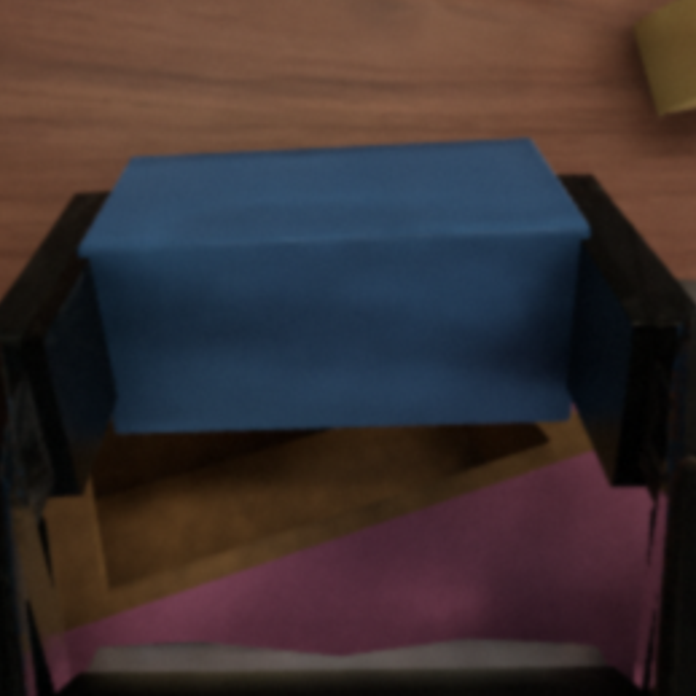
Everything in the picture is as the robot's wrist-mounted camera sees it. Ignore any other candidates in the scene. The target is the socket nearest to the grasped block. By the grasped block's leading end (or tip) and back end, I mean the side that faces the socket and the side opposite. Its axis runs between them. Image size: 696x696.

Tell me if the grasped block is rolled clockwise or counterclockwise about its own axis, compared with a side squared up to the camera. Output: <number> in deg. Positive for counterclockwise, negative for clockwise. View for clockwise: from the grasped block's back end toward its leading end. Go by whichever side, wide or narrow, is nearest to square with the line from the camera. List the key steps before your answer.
Across its leading end, its midline runs from x=136, y=368 to x=543, y=355
Square to the camera, that would run from x=136, y=370 to x=542, y=353
So it's rolled about 1° clockwise
Answer: -1

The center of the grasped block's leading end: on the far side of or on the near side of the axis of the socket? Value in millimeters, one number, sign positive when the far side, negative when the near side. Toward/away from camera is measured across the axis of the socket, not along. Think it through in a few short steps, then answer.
Leading end at x=337, y=362, socket at x=304, y=429
Gap along the axis ≈ 10.6 mm
Pushed straight in, it lands at x=339, y=419
Its miss has a component of 9.2 px to the far side
Scale that way ≈ 4.55 px/mm
Offset = 9.2 / 4.55 = 2.0 mm
Answer: 2.0

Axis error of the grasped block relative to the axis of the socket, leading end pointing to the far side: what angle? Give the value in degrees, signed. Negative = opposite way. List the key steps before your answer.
If it were straight, the grasped block would be seen about 53° from end-on
It's seen about 53° from end-on
Its back end leans 53 - 53 = 0°
Answer: 0

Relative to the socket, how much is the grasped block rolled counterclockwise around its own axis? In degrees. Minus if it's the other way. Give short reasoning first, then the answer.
Across its leading end, its midline runs from x=136, y=368 to x=543, y=355
Matched to the socket, that would run from x=134, y=419 to x=512, y=313
So it's rolled about 22° clockwise
Answer: -22

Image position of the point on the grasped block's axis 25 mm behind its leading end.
x=330, y=209

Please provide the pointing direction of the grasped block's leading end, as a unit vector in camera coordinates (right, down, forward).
[0.06, 0.90, 0.42]

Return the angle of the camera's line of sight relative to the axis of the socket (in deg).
48 degrees

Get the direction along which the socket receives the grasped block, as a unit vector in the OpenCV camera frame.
[0.05, 0.91, 0.42]
